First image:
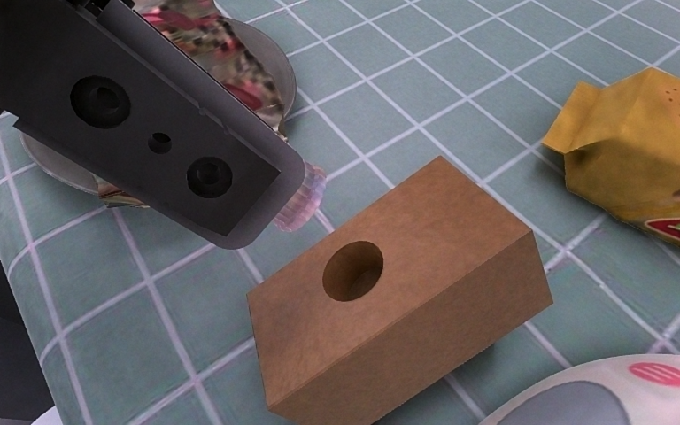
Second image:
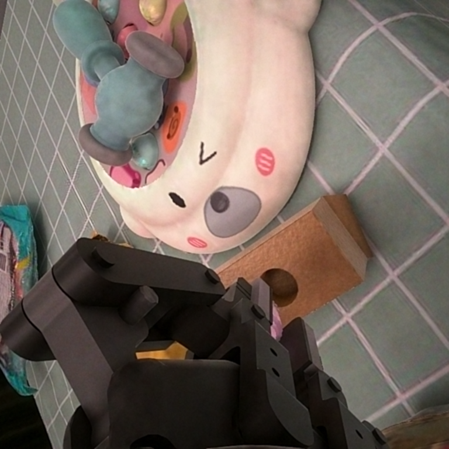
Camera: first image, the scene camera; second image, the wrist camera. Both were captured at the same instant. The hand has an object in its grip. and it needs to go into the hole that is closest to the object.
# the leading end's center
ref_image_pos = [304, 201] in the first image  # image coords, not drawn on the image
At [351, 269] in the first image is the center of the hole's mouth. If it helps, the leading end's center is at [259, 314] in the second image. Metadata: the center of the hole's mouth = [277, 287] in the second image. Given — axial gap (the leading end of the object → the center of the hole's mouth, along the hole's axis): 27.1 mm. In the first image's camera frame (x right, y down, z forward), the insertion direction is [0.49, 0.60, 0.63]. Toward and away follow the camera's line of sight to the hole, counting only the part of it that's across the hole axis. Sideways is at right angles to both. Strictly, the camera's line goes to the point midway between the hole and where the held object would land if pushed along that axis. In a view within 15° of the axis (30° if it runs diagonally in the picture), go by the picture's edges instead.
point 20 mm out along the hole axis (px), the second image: [267, 303]

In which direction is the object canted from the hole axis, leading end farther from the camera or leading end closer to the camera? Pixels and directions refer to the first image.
closer

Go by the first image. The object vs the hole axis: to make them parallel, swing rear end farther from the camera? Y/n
no

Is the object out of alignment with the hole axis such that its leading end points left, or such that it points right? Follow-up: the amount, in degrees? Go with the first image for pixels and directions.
right, 15.4°

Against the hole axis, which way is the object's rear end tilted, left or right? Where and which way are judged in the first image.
left
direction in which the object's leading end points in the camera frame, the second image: [0.00, -0.15, 0.99]
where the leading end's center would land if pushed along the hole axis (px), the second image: [273, 291]
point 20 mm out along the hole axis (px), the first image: [312, 227]
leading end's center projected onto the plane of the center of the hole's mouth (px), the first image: [359, 262]

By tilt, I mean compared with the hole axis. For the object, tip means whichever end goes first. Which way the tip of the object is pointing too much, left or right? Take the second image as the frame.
It points too much to the left.

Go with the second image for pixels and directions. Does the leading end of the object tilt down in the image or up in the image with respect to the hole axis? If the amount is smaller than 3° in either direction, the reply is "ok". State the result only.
down
